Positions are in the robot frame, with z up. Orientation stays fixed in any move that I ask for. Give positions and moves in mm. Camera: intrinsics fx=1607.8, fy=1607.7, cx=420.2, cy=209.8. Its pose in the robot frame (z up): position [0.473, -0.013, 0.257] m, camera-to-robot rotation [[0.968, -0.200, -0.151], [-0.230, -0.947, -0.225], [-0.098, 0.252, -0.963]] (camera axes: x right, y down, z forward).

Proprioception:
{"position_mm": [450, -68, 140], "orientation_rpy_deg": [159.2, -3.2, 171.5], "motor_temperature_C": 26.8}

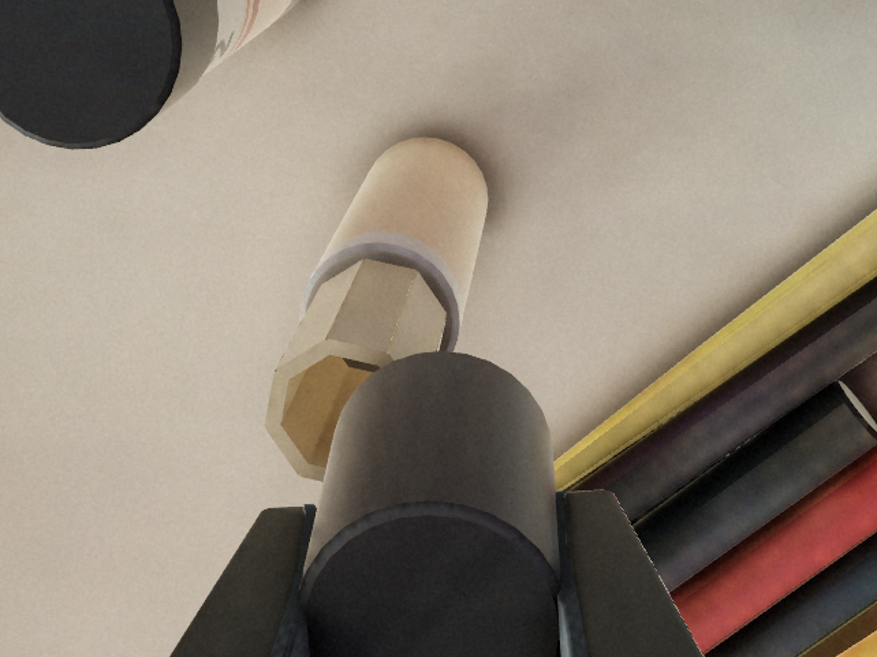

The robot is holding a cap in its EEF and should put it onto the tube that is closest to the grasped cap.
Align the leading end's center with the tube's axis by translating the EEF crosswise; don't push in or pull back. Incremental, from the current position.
[-9, 3, 0]
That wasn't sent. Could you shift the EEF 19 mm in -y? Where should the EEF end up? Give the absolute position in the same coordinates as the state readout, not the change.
[450, -87, 140]
